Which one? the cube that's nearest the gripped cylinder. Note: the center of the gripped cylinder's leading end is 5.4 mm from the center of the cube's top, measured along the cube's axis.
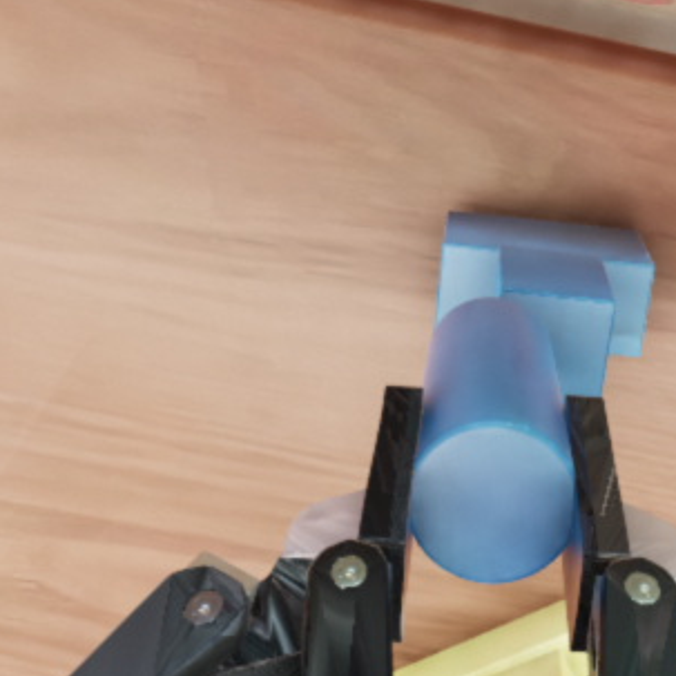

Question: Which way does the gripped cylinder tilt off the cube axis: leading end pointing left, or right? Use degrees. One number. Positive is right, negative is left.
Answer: -1
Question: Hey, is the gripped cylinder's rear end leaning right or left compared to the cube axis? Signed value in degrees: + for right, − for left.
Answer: +1
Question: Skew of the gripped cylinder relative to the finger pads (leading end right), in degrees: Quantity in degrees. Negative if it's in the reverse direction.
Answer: 0
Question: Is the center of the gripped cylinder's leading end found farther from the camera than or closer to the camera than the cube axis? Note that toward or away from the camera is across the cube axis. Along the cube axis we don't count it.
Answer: closer
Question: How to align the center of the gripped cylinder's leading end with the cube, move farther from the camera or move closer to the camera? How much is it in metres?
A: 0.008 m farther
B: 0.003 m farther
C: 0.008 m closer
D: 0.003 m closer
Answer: B
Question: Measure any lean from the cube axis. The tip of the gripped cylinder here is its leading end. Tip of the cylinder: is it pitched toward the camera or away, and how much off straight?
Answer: Away, 5°
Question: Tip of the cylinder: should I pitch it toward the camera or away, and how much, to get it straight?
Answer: Toward, 5°
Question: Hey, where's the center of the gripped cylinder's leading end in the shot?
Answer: (489, 355)
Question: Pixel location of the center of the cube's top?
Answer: (550, 350)
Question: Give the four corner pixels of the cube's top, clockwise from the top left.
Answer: (500, 286), (618, 301), (600, 412), (484, 398)
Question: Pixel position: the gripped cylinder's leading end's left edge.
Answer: (428, 359)
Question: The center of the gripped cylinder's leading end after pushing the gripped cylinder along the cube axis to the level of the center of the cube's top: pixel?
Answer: (489, 344)
